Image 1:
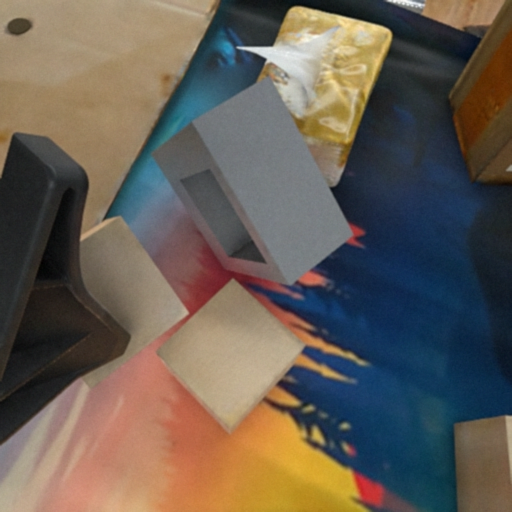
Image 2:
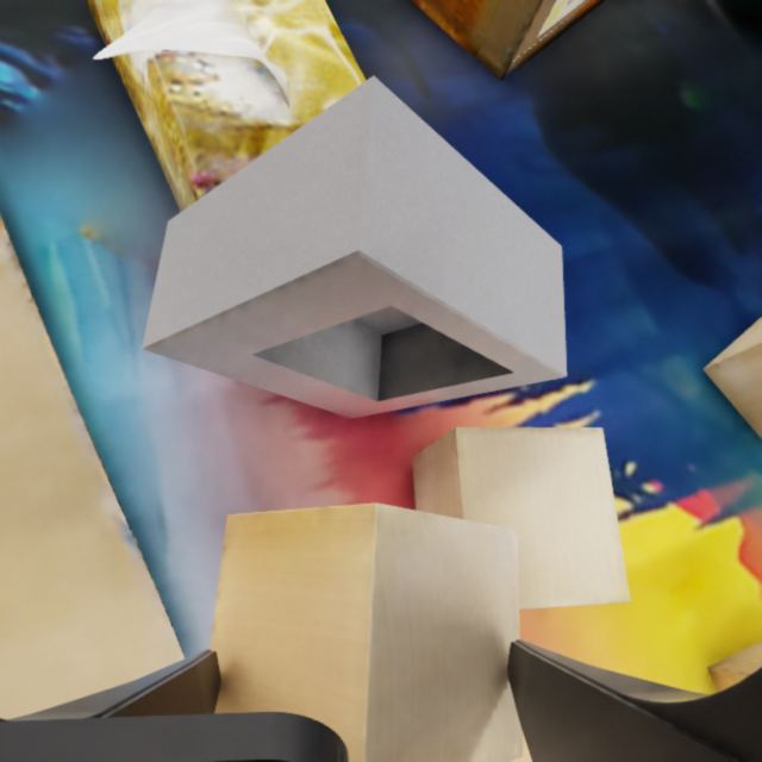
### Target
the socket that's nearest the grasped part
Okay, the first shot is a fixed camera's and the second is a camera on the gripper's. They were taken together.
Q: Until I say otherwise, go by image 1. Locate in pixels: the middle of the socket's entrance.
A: [220, 218]

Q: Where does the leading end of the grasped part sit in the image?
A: [144, 262]

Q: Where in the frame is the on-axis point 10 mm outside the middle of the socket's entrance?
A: [206, 228]

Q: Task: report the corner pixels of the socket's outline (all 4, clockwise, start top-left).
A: [179, 179], [209, 168], [267, 264], [228, 256]

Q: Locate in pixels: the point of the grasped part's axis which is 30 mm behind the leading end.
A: [96, 296]

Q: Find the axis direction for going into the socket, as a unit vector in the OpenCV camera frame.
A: [0.76, -0.57, 0.30]

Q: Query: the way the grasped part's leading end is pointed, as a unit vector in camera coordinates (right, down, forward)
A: [0.75, -0.58, 0.32]

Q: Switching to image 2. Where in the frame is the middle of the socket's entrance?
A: [383, 363]

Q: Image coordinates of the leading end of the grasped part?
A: [372, 522]

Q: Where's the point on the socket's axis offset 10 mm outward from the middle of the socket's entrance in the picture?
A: [381, 393]

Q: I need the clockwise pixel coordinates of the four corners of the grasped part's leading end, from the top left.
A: [226, 514], [377, 502], [517, 529], [369, 534]

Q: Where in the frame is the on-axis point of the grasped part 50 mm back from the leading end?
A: [361, 719]

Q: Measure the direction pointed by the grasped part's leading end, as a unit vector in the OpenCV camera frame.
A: [0.05, -0.94, 0.33]

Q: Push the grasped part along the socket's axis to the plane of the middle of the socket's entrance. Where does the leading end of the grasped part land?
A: [383, 356]

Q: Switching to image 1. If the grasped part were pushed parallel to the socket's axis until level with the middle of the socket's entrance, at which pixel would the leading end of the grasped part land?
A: [218, 212]

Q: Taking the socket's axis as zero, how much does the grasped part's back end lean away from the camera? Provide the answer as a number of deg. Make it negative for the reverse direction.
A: -1

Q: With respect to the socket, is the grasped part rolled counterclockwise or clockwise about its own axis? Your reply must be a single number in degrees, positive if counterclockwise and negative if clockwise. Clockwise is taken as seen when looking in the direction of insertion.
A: 0

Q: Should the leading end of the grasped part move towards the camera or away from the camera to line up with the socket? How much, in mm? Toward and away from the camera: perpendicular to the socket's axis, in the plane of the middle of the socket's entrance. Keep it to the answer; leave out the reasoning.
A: Away, 5.0 mm

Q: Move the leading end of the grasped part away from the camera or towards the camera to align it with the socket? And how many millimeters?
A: Away, 5.0 mm

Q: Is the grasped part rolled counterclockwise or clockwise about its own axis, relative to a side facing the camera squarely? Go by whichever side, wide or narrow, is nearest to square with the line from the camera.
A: Clockwise
